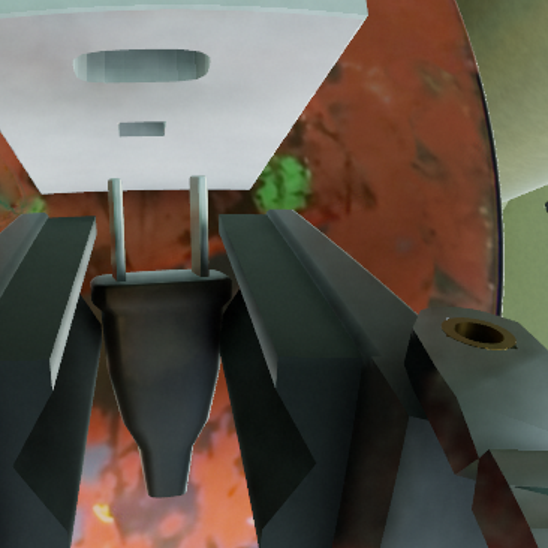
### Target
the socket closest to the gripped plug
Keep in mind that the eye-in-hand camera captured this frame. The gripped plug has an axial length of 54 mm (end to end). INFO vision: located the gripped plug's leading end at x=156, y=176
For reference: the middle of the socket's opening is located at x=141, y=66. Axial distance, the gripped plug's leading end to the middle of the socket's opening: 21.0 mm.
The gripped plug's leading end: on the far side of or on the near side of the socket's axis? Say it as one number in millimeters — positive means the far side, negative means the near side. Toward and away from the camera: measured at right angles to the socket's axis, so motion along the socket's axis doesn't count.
-4.4
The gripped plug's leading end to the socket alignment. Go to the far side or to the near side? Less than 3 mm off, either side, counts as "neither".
Far side
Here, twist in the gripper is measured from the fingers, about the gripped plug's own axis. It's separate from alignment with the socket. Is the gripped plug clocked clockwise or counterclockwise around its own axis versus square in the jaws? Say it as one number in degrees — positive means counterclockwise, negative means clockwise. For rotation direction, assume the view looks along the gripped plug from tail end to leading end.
-10
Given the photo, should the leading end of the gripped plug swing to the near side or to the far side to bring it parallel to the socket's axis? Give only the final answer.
Far side
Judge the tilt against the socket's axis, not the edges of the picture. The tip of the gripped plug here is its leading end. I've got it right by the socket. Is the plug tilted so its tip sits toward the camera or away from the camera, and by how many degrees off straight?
Tip toward the camera, 15°
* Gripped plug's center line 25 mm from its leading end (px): x=161, y=330
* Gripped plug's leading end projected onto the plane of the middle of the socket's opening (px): x=152, y=55
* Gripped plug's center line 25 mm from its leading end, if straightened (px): x=160, y=334
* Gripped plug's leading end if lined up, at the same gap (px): x=145, y=183
